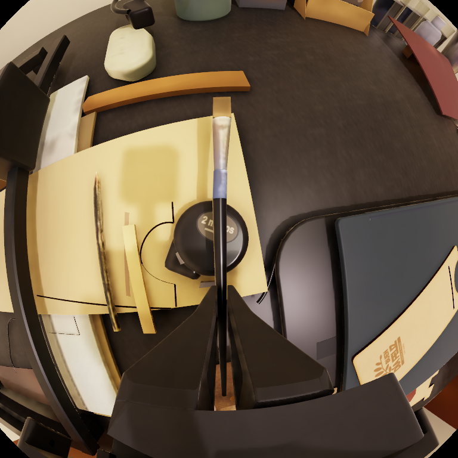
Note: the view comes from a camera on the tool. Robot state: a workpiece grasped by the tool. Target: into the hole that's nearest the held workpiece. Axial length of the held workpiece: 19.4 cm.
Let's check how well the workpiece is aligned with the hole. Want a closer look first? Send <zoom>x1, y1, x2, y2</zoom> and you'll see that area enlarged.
<zoom>160, 340, 260, 440</zoom>
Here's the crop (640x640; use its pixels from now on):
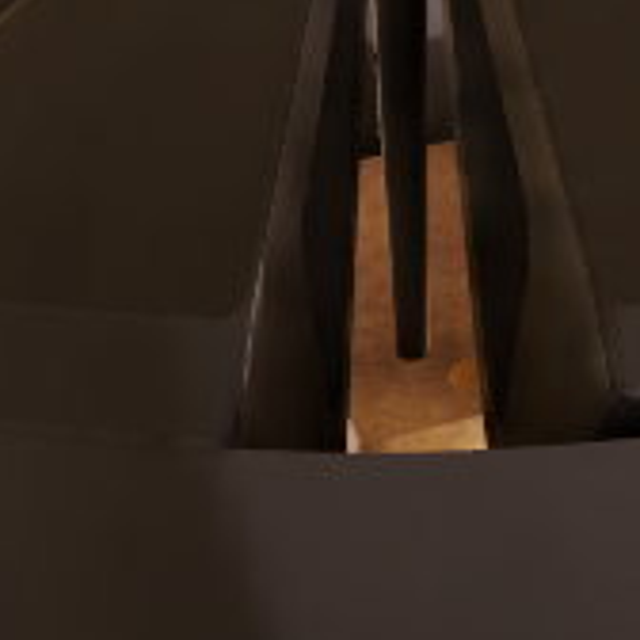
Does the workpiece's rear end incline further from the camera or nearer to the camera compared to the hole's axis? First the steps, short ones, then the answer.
If it were straight, the workpiece would be seen about 49° from end-on
It's seen about 46° from end-on
Its rear end leans 49 - 46 = 3° nearer to the camera, so its leading end points further from the camera
So: Nearer
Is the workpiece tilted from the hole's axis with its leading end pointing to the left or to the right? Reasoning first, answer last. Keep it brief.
Leading end at (411, 350)
30 mm back along its center line: (407, 136)
If it were straight, that would be at (384, 128)
The difference has a component of 22.5 px to the right
At about 10.45 px/mm, that's 22.5 / 10.45 = 2.2 mm
Its rear end leans asin(2.2 / 30) = 4° that way, so its leading end points to the left
So: Left
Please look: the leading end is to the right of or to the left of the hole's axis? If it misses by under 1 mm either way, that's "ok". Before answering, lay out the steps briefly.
Leading end at (411, 350), hole at (479, 374)
Gap along the axis ≈ 2.1 mm
Pushed straight in, it lands at (413, 364)
Its miss has a component of 64.0 px to the left
Scale that way ≈ 9.62 px/mm
Offset = 64.0 / 9.62 = 6.7 mm
So: Left
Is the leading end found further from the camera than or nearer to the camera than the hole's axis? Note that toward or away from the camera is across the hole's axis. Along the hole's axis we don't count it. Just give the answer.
Further
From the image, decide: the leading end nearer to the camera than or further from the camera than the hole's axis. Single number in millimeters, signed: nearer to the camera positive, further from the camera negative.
-2.8
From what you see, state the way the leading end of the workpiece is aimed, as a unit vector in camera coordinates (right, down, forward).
[0.01, 1.00, -0.03]
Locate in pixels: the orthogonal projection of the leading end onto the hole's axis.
(477, 360)
